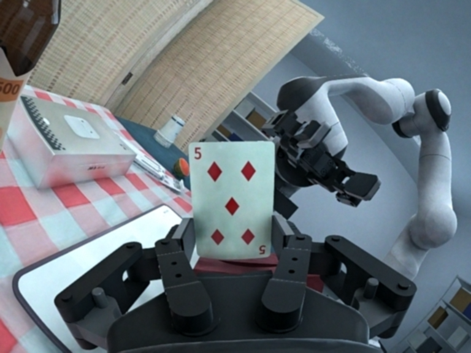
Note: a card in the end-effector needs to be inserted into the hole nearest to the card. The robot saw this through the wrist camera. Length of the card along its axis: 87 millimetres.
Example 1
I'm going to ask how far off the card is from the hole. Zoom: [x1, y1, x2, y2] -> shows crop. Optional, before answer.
[120, 90, 340, 310]
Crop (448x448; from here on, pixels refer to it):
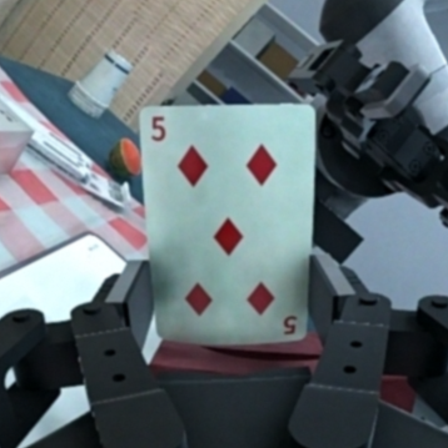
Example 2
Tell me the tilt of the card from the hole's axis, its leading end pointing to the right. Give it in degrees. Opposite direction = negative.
4
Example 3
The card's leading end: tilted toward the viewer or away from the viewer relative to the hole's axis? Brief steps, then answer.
If it were straight, the card would be seen about 69° from end-on
It's seen about 55° from end-on
Its tail end leans 69 - 55 = 14° toward the viewer, so its leading end points away from the viewer
=> away
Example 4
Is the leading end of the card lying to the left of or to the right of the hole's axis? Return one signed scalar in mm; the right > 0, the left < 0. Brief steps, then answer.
Leading end at (230, 342), hole at (279, 356)
Gap along the axis ≈ 5.8 mm
Pushed straight in, it lands at (229, 356)
Its miss has a component of 50.1 px to the left
Scale that way ≈ 2.64 px/mm
Offset = 50.1 / 2.64 = 19.0 mm
=> -19.0
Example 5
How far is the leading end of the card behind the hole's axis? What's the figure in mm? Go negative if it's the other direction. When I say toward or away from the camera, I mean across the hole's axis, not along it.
-4.5
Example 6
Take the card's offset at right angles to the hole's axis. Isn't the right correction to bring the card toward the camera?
No
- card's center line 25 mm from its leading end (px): (229, 284)
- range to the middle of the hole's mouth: 17.5 cm
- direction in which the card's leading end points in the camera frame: [0.01, 0.97, 0.23]
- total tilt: 15°
